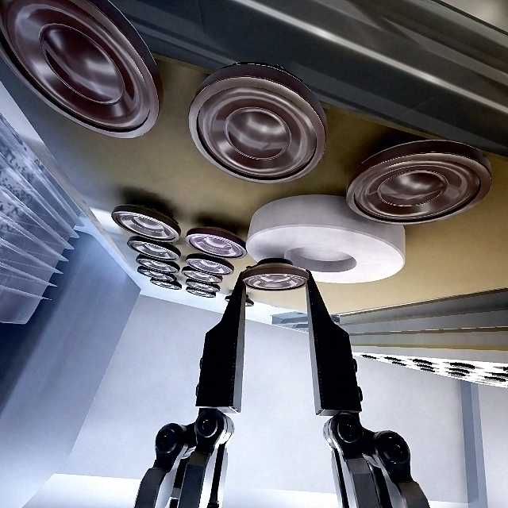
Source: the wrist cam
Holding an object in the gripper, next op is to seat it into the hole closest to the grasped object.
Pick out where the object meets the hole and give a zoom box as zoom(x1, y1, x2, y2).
zoom(120, 120, 400, 400)
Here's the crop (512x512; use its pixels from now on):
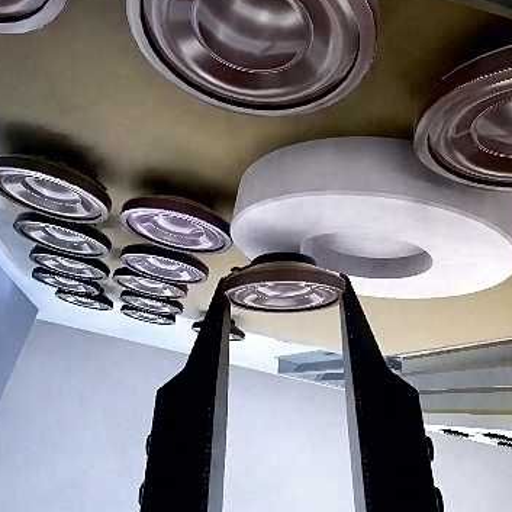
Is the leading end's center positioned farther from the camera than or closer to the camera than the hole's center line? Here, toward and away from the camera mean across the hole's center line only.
farther
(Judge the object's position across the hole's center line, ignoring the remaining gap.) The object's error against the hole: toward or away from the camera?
Away
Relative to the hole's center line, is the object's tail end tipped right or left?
right
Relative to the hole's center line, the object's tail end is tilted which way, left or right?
right
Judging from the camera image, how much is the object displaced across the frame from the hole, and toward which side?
20.6 mm toward the left
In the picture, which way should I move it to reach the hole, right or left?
right
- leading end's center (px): (283, 261)
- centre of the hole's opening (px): (364, 257)
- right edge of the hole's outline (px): (431, 267)
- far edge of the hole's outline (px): (356, 277)
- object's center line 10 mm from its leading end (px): (283, 297)
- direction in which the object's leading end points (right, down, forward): [0.01, -0.93, 0.36]
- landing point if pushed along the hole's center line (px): (284, 254)
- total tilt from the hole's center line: 10°
